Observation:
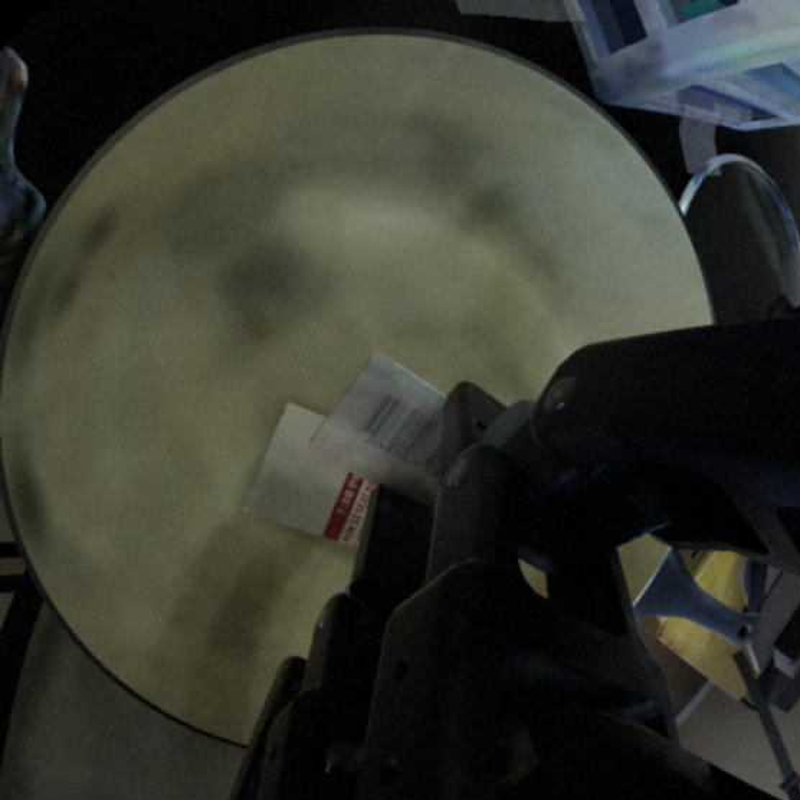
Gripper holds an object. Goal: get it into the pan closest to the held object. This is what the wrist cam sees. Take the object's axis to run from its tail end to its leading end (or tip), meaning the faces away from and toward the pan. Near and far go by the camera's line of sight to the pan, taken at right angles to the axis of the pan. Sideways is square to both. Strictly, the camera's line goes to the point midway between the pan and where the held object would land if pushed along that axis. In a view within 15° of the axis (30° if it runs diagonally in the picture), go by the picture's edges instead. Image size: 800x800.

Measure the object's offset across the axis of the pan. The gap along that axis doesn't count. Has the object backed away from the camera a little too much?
No
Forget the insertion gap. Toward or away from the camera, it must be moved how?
Away from the camera
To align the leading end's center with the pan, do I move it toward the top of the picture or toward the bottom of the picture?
Down
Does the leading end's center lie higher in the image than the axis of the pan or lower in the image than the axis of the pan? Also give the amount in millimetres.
4.8 mm higher
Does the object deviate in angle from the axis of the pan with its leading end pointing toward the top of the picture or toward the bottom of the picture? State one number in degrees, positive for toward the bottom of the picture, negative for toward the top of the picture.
-24
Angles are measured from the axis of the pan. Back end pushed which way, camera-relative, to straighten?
Away from the camera.
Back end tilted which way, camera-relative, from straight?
Toward the camera.
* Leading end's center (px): (459, 466)
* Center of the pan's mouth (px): (454, 485)
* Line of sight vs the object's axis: 38 degrees
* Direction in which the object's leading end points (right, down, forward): [-0.11, -0.59, 0.80]
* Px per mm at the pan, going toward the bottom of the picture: 3.3
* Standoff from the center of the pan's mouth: 14.1 mm
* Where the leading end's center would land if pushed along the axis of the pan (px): (438, 449)
